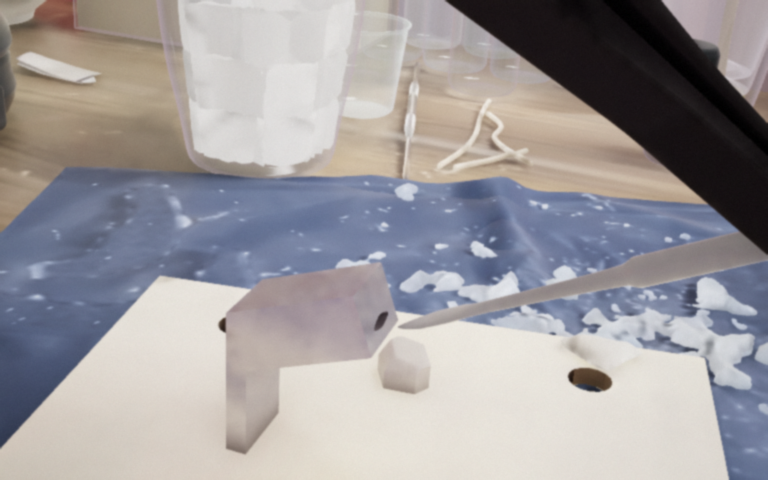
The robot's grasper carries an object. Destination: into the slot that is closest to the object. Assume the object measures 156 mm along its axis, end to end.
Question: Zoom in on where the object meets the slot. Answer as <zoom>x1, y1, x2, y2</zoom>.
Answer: <zoom>340, 250, 520, 430</zoom>
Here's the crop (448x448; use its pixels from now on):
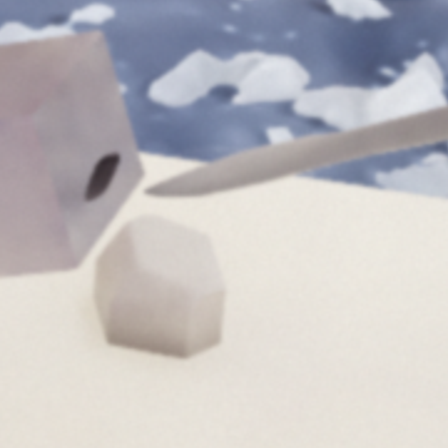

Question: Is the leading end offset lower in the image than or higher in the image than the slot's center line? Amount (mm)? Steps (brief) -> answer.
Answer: Leading end at (144, 191), slot at (102, 175)
Gap along the axis ≈ 3.2 mm
Pushed straight in, it lands at (108, 195)
Its miss has a component of 20.8 px toward the bottom of the picture
Scale that way ≈ 12.69 px/mm
Offset = 20.8 / 12.69 = 1.6 mm
So: 1.6 mm lower

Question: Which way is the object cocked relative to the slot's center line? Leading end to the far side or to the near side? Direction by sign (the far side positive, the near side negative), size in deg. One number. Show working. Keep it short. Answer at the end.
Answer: If it were straight, the object would be seen about 67° from end-on
It's seen about 54° from end-on
Its rear end leans 67 - 54 = 13° to the near side, so its leading end points to the far side
So: 13

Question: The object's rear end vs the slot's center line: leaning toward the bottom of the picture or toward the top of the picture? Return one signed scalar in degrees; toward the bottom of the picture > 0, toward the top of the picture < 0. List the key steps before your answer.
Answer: Leading end at (144, 191)
20 mm back along its center line: (358, 144)
If it were straight, that would be at (386, 163)
The difference has a component of 21.5 px toward the top of the picture
At about 13.43 px/mm, that's 21.5 / 13.43 = 1.6 mm
Its rear end leans asin(1.6 / 20) = 5° that way, so its leading end points toward the bottom of the picture
So: -5
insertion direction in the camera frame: [-0.91, 0.14, 0.40]
